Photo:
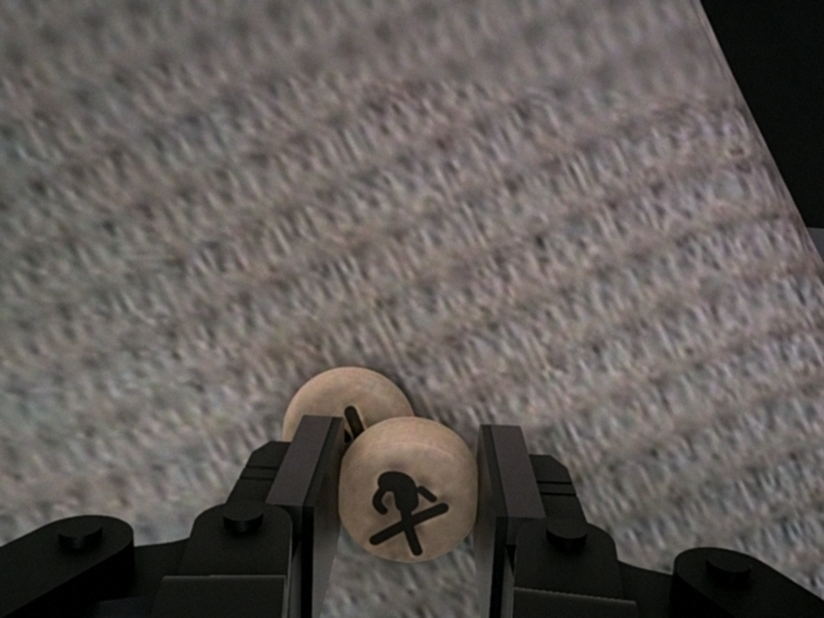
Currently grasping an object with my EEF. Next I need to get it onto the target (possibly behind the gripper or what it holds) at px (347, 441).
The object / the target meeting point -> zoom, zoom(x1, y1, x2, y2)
zoom(170, 228, 560, 618)
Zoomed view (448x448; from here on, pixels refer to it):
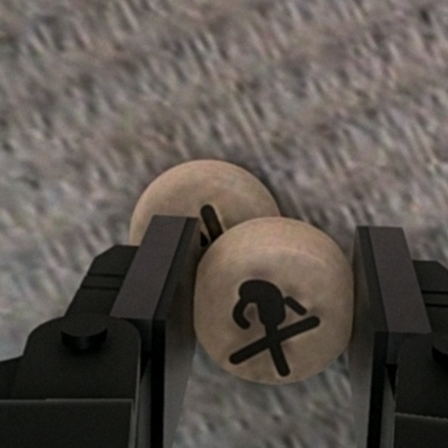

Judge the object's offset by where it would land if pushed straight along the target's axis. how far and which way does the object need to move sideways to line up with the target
12 mm left

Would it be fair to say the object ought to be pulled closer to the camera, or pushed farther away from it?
pulled

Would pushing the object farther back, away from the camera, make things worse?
Yes

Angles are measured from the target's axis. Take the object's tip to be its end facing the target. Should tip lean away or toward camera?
away
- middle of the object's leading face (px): (275, 281)
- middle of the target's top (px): (203, 245)
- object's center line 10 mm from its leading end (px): (272, 318)
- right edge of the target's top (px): (277, 259)
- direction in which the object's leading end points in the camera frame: [0.03, -0.37, 0.93]
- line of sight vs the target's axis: 16°
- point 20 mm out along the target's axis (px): (191, 283)
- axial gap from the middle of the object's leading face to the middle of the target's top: 5 mm
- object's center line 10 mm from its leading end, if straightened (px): (273, 301)
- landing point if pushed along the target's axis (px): (275, 271)
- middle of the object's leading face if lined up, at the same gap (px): (200, 253)
